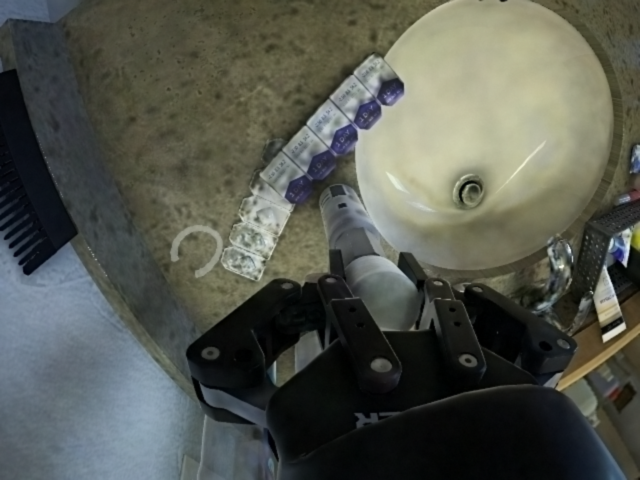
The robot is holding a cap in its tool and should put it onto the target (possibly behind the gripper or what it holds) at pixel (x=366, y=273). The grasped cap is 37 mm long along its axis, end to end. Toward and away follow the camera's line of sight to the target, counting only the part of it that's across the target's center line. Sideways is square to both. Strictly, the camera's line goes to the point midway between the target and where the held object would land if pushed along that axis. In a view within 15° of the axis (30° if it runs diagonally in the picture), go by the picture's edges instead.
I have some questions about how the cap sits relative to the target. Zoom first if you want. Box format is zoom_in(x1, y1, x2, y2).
zoom_in(290, 230, 440, 380)
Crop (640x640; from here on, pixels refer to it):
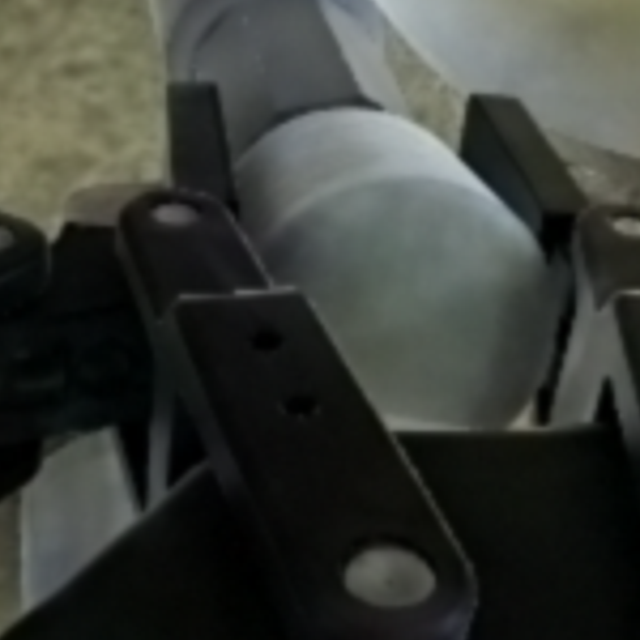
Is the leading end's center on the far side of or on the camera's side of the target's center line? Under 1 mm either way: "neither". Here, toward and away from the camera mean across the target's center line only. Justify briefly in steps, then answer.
Leading end at (344, 235), target at (327, 187)
Gap along the axis ≈ 13.8 mm
Pushed straight on, it lands at (321, 175)
Its miss has a component of 13.0 px towards the camera
Scale that way ≈ 5.73 px/mm
Offset = 13.0 / 5.73 = 2.3 mm
Answer: camera's side
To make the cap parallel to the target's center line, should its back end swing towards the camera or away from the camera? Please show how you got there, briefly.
If it were straight, the cap would be seen about 40° from end-on
It's seen about 19° from end-on
Its back end leans 40 - 19 = 21° towards the camera, so its leading end points away from the camera
Answer: away
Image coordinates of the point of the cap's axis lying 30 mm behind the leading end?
(386, 315)
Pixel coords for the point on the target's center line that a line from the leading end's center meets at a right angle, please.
(350, 247)
